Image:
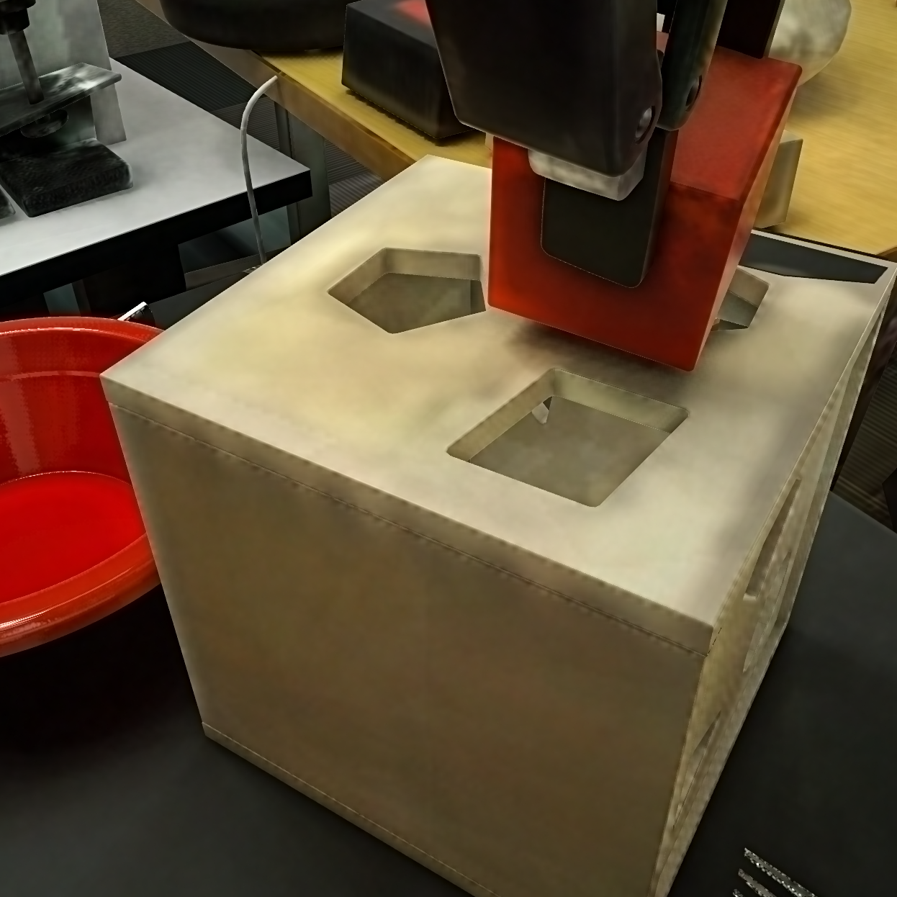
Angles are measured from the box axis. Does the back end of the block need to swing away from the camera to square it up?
Yes
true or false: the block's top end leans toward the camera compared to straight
true
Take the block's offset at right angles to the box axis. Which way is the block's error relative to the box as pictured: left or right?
Right
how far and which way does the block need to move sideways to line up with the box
21.2 mm left
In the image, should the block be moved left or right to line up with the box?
Left
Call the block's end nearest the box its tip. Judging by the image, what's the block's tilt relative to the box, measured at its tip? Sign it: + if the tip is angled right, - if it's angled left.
-2°
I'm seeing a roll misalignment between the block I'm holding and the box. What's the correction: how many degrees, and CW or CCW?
6° CW
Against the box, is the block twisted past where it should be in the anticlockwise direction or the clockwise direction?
anticlockwise
